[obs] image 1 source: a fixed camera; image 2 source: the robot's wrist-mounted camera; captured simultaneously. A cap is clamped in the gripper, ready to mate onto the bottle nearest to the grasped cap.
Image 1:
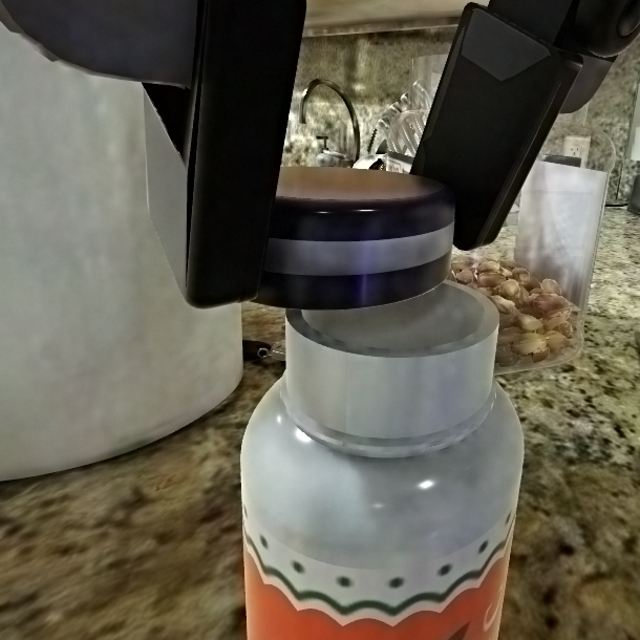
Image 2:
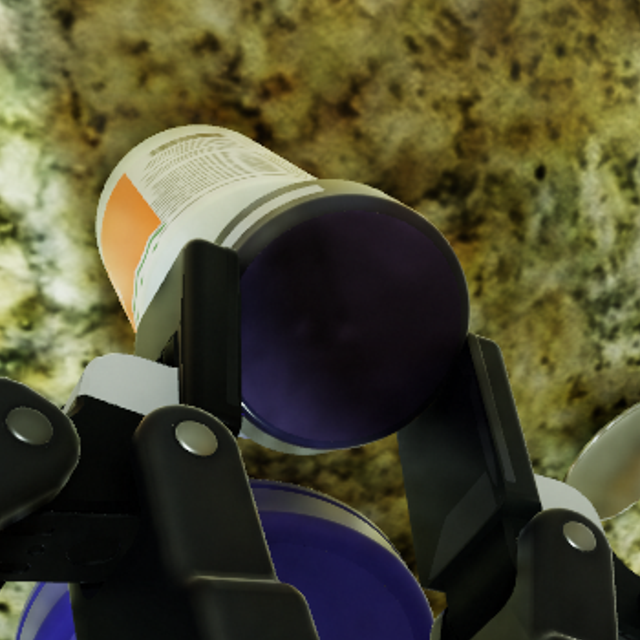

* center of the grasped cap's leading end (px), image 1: [337, 263]
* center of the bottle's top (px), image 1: [396, 305]
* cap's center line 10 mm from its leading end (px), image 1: [337, 207]
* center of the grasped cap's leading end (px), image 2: [319, 301]
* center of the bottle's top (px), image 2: [318, 356]
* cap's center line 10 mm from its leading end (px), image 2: [337, 320]
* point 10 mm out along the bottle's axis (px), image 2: [337, 376]
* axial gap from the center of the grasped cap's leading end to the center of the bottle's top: 5.7 mm
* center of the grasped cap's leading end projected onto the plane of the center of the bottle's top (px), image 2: [308, 292]
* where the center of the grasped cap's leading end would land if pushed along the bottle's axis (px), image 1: [336, 294]
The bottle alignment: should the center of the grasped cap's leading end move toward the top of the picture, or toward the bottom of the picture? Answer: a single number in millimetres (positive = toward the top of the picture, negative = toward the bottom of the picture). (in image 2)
-11.2
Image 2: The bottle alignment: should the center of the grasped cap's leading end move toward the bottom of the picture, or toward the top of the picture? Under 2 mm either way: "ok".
down
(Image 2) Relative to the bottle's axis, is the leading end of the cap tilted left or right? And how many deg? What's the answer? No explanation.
right, 2 degrees
